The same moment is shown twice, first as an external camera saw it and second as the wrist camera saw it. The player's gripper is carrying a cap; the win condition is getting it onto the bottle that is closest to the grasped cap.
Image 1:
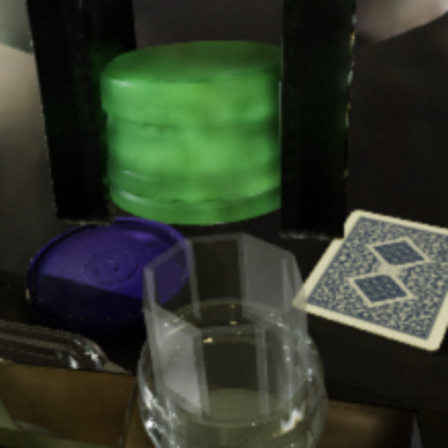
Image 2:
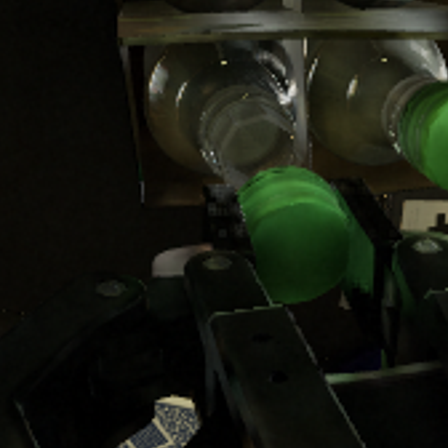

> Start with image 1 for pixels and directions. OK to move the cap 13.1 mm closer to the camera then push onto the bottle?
No. Swing the cap's rear end 3° left and 9° closer to the camera, pivoting on its leading end. Then make that move, and push it straight on.
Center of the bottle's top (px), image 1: (219, 279)
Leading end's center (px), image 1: (201, 185)
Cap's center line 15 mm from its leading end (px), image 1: (196, 77)
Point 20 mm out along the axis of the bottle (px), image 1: (206, 133)
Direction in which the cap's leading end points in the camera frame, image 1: [0.09, 0.94, 0.34]
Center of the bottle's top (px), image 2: (261, 156)
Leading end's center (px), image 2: (282, 215)
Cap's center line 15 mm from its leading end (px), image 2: (295, 249)
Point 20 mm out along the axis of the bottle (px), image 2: (278, 182)
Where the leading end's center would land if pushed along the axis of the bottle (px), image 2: (277, 207)
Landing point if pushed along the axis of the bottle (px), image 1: (205, 220)
